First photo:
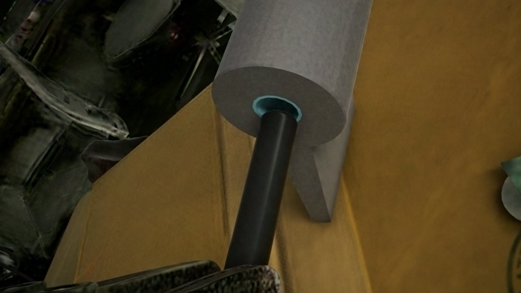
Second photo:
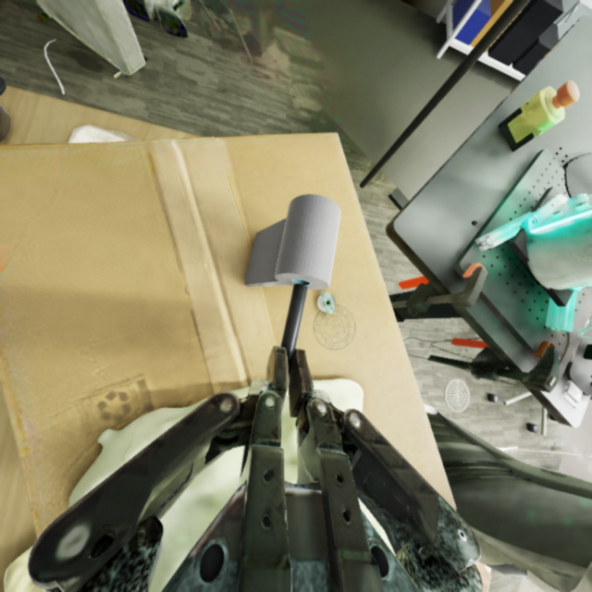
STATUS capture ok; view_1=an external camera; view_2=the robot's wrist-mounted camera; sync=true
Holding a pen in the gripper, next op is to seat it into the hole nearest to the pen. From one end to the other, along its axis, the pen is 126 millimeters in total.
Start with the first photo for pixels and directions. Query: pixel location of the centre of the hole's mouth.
(276, 110)

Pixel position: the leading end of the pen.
(280, 117)

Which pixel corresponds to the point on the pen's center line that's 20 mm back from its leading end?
(265, 180)

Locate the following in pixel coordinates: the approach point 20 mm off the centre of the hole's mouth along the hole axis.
(258, 170)

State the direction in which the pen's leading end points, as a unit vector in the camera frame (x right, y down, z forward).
[0.21, -0.88, 0.43]

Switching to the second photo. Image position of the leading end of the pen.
(301, 284)

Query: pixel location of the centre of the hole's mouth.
(301, 282)

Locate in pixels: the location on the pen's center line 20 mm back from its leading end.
(295, 311)

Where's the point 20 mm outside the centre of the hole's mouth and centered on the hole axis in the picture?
(296, 309)

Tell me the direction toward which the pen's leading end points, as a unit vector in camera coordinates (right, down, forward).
[0.20, -0.97, 0.10]

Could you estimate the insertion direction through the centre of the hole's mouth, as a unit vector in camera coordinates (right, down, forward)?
[0.18, -0.97, 0.17]

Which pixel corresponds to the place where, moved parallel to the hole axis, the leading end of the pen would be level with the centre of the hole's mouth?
(301, 282)

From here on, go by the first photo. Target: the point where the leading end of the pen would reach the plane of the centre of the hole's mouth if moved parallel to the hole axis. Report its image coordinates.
(281, 113)

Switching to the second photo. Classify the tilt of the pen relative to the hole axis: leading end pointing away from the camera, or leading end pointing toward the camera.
Toward

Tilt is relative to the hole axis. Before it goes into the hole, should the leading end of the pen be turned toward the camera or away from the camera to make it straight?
away

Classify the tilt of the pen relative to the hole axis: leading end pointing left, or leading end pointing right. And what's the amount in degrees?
1.4 deg right

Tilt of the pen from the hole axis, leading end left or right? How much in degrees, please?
1.4 deg right

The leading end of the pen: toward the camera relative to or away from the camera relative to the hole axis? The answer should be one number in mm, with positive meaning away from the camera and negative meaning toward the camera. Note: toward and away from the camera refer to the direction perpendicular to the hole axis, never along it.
2

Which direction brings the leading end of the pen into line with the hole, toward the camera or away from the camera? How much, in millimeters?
2 mm toward

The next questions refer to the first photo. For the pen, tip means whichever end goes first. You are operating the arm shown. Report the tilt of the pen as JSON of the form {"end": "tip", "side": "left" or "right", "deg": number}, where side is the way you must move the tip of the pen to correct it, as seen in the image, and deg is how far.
{"end": "tip", "side": "right", "deg": 3.1}

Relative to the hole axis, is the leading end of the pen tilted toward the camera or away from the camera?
Toward

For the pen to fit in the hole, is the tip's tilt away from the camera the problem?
No
